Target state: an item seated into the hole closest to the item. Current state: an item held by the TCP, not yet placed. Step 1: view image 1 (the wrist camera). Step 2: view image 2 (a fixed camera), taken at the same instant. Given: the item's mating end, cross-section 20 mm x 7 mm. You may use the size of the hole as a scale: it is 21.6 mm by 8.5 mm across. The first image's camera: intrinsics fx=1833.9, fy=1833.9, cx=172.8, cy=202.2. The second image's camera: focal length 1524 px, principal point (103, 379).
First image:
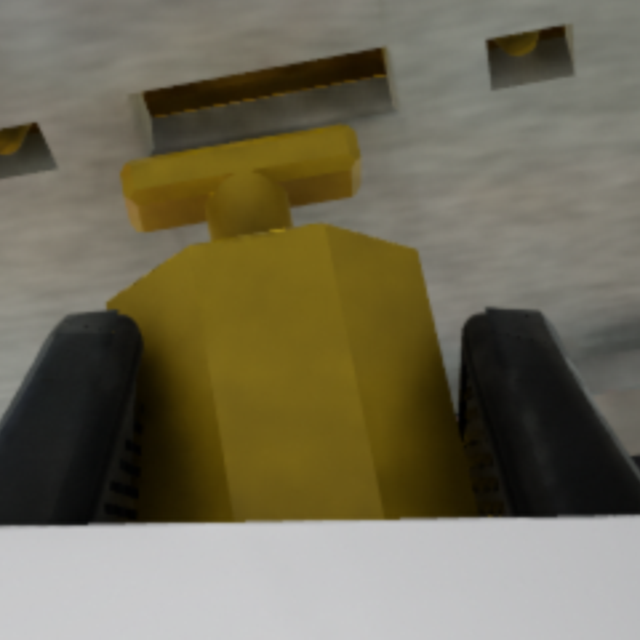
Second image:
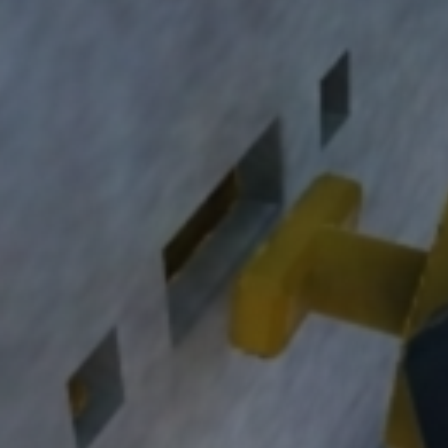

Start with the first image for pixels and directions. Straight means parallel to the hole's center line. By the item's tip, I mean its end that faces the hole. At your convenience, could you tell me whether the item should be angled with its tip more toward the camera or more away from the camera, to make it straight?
Away
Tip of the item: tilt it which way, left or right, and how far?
4° to the right
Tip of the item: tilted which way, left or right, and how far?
4° to the left
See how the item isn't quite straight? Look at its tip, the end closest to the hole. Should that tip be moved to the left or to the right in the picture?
Right
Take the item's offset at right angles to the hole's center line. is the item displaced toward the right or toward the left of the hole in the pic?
toward the left
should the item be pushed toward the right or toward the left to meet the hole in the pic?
toward the right
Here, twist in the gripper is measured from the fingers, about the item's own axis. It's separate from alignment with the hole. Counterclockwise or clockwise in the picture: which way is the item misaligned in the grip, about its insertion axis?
counterclockwise
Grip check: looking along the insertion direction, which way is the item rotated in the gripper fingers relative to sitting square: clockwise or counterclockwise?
Counterclockwise
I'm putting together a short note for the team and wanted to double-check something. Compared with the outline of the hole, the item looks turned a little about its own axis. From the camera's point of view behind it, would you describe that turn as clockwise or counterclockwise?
Clockwise
